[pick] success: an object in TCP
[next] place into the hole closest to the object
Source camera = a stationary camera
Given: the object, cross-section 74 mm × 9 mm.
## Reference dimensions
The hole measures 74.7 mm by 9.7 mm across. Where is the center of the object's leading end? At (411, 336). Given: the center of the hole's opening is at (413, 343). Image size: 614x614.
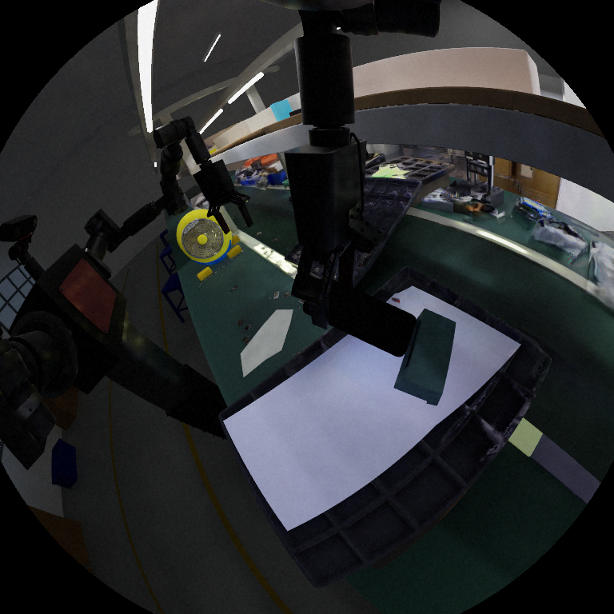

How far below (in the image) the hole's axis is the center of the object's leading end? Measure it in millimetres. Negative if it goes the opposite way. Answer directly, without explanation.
-6
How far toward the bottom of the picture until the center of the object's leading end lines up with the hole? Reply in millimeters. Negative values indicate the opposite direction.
+6
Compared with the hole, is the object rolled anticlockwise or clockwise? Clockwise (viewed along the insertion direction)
Anticlockwise
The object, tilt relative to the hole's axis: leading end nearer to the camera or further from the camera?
Nearer
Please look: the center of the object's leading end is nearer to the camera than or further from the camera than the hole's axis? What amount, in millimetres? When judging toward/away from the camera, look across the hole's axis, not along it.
Can't tell exactly from this view: somewhere between 6 mm further and 32 mm further. I'd look again from closer, or from another side.
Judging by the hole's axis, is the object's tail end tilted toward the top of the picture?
Yes
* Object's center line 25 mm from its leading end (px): (395, 329)
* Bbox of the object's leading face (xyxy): [403, 318, 417, 356]
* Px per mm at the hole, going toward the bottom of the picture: 0.8
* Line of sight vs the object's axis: 83 degrees
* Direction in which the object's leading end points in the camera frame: [0.86, 0.40, -0.32]
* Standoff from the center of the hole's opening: 4 mm
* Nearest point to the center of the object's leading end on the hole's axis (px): (410, 341)
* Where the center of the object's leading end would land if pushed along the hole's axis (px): (413, 338)
